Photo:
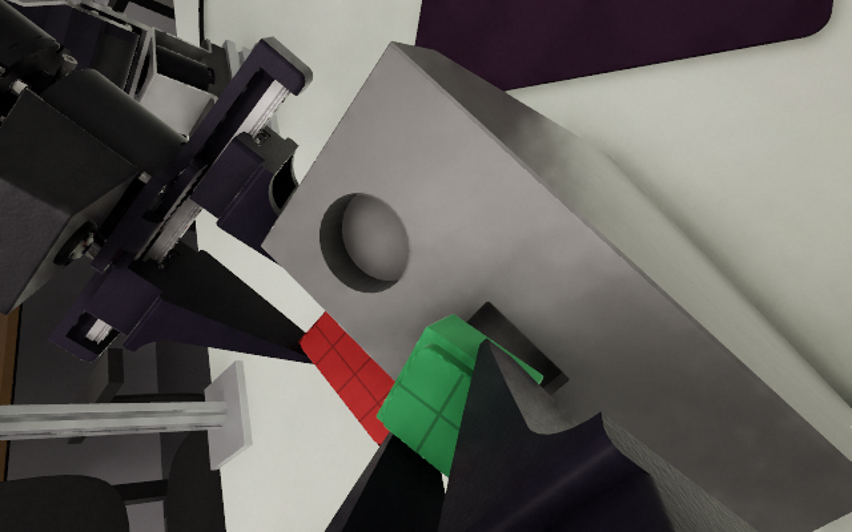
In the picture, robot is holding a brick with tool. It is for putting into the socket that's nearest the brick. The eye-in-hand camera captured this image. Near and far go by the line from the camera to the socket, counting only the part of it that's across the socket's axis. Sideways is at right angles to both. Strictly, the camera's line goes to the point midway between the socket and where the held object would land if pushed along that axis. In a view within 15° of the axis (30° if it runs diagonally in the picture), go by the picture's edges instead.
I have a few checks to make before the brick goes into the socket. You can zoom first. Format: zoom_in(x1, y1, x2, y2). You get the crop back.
zoom_in(390, 190, 640, 440)
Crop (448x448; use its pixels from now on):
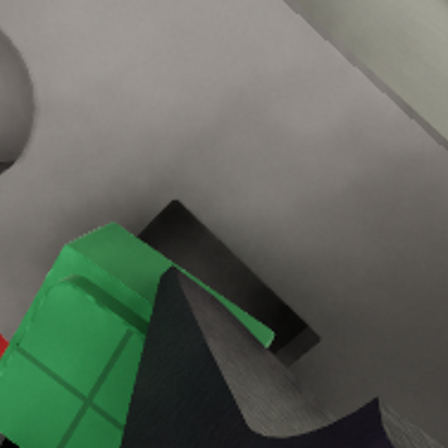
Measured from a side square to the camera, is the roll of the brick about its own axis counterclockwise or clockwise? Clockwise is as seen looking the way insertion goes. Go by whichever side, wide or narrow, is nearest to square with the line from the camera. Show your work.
Across its leading end, its midline runs from (67, 296) to (225, 411)
Square to the camera, that would run from (81, 278) to (209, 428)
So it's rolled about 15° counterclockwise
Answer: Counterclockwise
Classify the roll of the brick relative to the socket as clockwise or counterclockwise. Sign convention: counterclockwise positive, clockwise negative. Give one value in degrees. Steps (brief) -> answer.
Across its leading end, its midline runs from (67, 296) to (225, 411)
Matched to the socket, that would run from (80, 280) to (211, 427)
So it's rolled about 14° counterclockwise
Answer: +14
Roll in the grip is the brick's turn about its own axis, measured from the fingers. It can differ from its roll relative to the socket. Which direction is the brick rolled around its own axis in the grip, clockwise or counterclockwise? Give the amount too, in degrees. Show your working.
Across its leading end, its midline runs from (67, 296) to (225, 411)
Square in the fingers, that would run from (82, 278) to (209, 429)
So it's rolled about 16° counterclockwise
Answer: Counterclockwise, 16 degrees
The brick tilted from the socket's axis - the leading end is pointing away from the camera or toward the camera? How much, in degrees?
Away, 8 degrees
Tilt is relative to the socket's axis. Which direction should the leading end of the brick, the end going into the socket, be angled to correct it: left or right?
left
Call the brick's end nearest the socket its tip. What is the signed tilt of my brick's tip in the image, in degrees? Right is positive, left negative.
6°
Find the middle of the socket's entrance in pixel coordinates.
(184, 325)
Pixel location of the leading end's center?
(144, 352)
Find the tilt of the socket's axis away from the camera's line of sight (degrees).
31 degrees
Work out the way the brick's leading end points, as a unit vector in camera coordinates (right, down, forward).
[0.41, -0.09, 0.91]
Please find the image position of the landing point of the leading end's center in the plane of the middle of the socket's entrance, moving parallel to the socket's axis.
(170, 315)
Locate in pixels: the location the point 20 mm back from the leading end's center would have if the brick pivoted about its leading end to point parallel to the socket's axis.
(100, 415)
